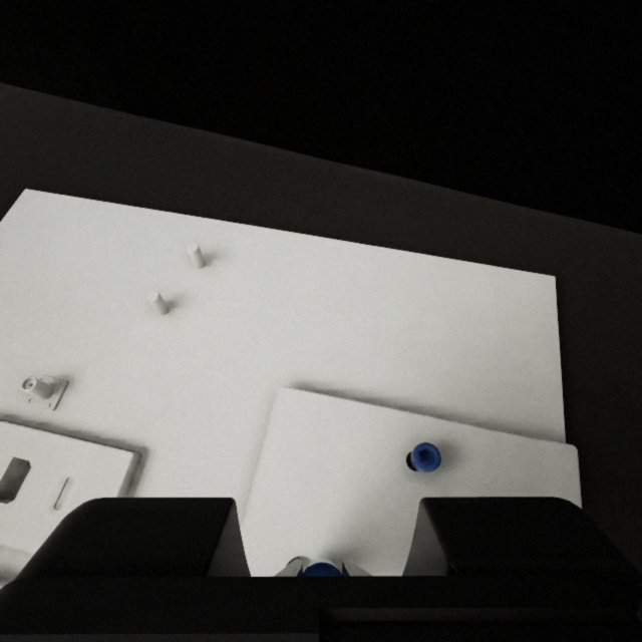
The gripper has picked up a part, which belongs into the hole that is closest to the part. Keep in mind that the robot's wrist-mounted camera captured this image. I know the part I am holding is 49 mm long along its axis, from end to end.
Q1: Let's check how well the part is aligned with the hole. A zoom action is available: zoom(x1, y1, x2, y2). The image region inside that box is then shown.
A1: zoom(270, 502, 410, 642)
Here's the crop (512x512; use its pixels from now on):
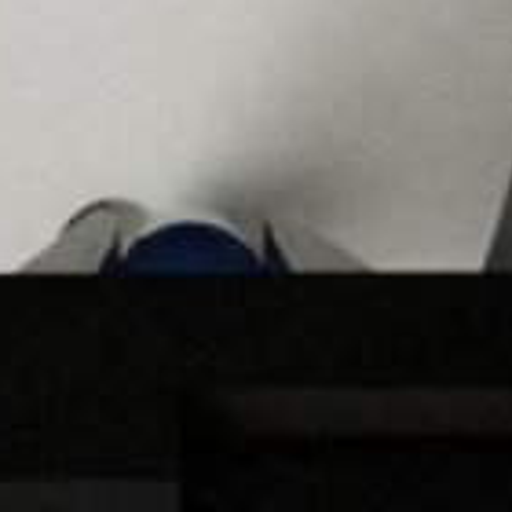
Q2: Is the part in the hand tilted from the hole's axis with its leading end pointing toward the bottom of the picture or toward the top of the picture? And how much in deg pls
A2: Hard to tell from this view: somewhere between 8.0° up and 33.0° down. I'd look again from closer, or from another side.
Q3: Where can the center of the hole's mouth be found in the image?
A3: (114, 281)
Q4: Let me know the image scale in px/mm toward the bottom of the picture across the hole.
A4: 10.1
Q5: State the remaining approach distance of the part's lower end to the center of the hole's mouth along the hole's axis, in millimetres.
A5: Can't tell exactly when looking along the axis: probably 0 to 22 mm. A look from the side would settle it.
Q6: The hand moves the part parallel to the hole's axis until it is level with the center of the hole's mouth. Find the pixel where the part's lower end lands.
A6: (193, 283)
